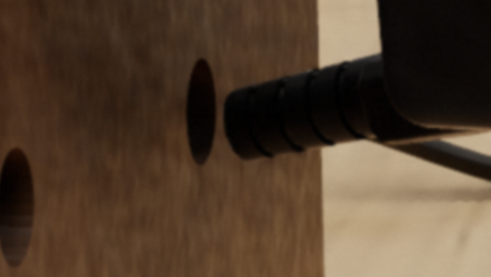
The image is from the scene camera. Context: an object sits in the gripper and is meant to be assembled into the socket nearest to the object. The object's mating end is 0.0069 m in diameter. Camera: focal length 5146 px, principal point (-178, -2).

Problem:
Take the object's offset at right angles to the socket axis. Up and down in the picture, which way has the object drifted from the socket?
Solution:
Down
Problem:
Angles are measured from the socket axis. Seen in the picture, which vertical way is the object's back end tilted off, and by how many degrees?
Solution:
Up, 12.0°
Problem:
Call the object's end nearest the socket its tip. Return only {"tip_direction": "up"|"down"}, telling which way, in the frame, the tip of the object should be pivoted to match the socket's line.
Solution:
{"tip_direction": "up"}
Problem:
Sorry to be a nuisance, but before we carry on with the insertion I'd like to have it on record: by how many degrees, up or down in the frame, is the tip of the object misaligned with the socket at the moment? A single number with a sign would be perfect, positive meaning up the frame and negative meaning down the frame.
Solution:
-12.0°
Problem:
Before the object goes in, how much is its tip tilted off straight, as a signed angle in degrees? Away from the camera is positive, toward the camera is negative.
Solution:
+14.3°
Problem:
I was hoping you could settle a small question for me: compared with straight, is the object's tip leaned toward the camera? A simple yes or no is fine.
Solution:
No
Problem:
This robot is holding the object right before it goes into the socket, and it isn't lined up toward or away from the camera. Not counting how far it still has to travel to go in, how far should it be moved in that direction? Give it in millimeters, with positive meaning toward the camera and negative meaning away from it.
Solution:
+2.3 mm
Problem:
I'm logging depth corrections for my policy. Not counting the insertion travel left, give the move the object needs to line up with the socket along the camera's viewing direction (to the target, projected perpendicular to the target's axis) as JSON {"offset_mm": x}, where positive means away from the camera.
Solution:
{"offset_mm": -2.3}
